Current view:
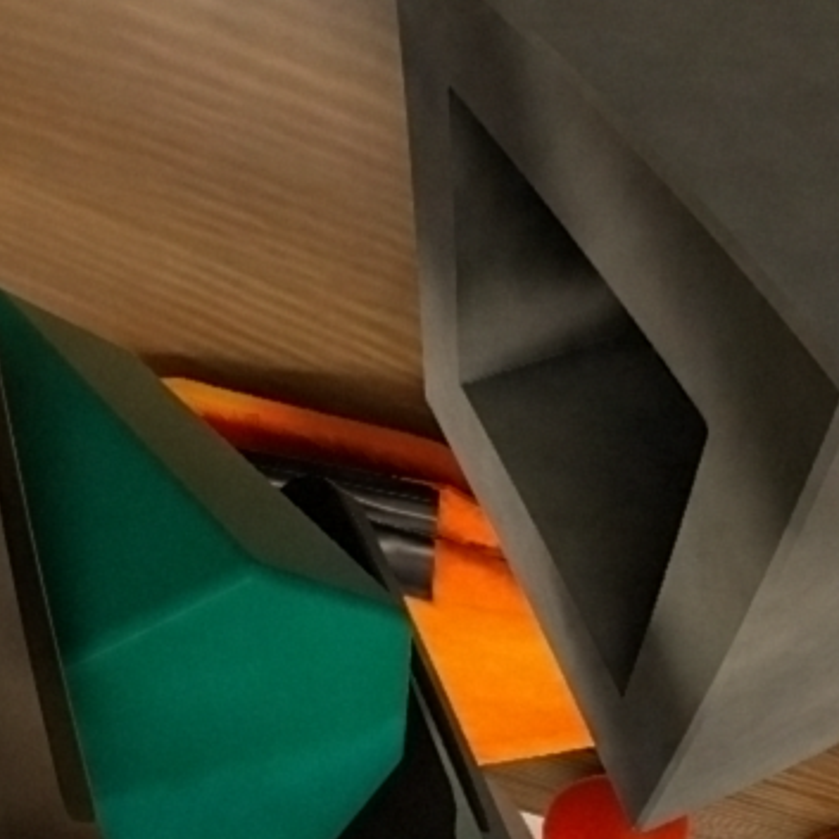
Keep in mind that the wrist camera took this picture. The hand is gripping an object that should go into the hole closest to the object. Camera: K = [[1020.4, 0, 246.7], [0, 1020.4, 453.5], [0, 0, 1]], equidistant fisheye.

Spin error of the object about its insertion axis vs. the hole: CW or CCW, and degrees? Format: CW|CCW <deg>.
CCW 10.4

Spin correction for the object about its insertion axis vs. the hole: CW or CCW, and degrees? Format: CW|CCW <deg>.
CW 10.4

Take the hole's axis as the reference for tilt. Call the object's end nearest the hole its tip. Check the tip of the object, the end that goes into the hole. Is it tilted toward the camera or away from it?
Away from it

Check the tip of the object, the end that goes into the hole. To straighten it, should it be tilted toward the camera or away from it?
Toward the camera

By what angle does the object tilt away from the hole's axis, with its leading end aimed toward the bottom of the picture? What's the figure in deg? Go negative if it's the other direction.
-7.2
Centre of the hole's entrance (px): (546, 397)
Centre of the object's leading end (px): (255, 536)
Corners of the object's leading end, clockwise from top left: (128, 335), (418, 601), (406, 770), (154, 495)
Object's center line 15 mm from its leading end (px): (88, 615)
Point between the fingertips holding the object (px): (64, 475)
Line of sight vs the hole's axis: 71.2°
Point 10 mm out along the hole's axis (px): (436, 432)
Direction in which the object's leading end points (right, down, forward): [0.85, -0.37, 0.38]
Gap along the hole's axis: 2.66 cm
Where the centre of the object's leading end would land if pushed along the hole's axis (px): (561, 438)
